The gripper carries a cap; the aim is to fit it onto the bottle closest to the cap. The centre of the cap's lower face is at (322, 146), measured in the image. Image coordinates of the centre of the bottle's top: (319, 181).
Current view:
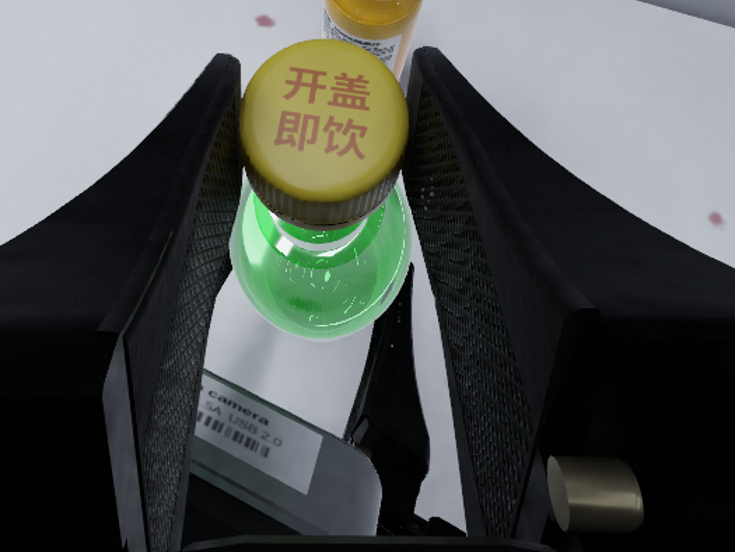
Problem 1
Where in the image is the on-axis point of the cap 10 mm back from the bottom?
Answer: (323, 125)

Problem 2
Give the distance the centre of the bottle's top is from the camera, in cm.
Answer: 15.8 cm

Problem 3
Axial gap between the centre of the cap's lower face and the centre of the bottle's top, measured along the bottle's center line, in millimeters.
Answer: Unclear when looking along the axis: roughly 19 to 36 mm. A side view would settle it.

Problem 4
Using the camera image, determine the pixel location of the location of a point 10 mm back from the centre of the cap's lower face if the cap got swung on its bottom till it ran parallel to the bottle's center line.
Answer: (322, 132)

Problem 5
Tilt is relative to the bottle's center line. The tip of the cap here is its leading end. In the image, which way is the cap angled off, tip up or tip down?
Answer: Tip down

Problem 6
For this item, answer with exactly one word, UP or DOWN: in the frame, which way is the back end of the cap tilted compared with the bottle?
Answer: UP

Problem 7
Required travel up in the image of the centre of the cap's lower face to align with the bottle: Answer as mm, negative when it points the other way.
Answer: -0.4
